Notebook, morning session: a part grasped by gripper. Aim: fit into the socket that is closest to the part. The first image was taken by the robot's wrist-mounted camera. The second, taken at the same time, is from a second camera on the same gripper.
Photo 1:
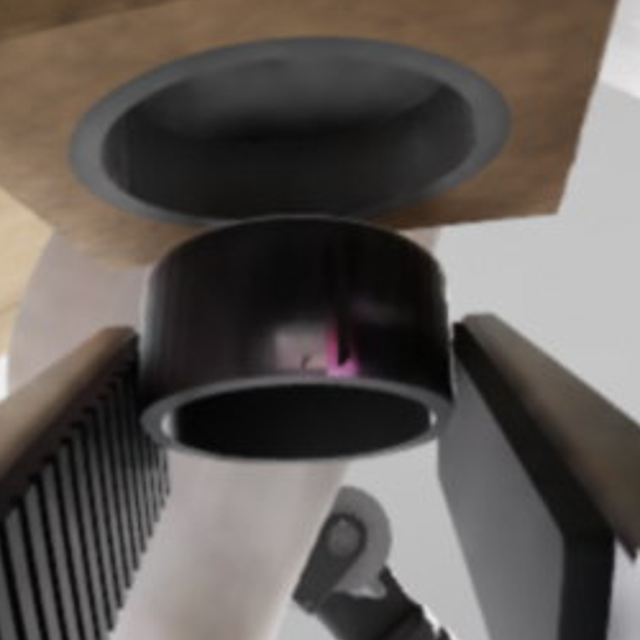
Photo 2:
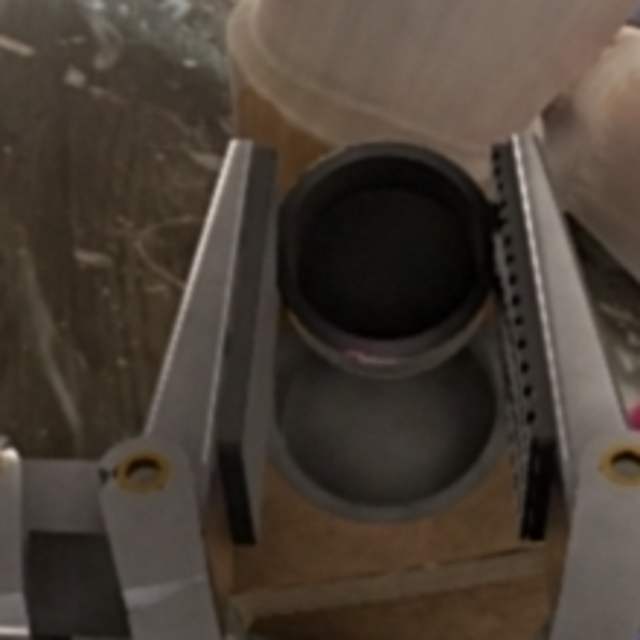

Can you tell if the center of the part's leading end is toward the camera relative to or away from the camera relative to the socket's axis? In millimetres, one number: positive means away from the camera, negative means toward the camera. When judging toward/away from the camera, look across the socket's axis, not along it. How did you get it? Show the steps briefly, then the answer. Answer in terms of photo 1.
Photo 1: leading end at (295, 283), socket at (290, 153)
Photo 2: leading end at (386, 276), socket at (385, 397)
Let g be the gap along the axis, d the offset away from photo 1's camera, and s the offset to the right in photo 1
s ≈ -0.7 mm
In photo 1 it looks 15.1 mm out along the axis: 0.91 g + 0.42 d = 15.1
In photo 2 it looks 19.7 mm out along the axis: 0.32 g + 0.92 d + 0.2 s = 19.7
Solving: g = 7.9 mm, d = 18.8 mm
Answer: 18.8
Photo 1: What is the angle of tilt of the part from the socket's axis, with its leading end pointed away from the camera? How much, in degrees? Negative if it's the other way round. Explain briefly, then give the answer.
Leading end at (295, 283)
10 mm back along its center line: (296, 364)
If it were straight, that would be at (302, 367)
The difference has a component of 2.5 px toward the camera
At about 1.77 px/mm, that's 2.5 / 1.77 = 1.4 mm
Its back end leans asin(1.4 / 10) = 8° that way, so its leading end points away from the camera
Answer: 8
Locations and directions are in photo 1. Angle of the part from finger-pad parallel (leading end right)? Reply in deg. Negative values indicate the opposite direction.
0
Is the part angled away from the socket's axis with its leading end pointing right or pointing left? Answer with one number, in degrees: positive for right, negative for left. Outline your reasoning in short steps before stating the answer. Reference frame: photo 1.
Leading end at (295, 283)
10 mm back along its center line: (296, 364)
If it were straight, that would be at (302, 367)
The difference has a component of 5.0 px left
At about 8.82 px/mm, that's 5.0 / 8.82 = 0.6 mm
Its back end leans asin(0.6 / 10) = 3° that way, so its leading end points right
Answer: 3
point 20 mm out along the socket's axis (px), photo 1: (307, 347)
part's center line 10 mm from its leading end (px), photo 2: (386, 259)
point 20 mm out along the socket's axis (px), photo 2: (376, 356)
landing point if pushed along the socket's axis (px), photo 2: (390, 295)
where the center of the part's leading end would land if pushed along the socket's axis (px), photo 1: (289, 219)
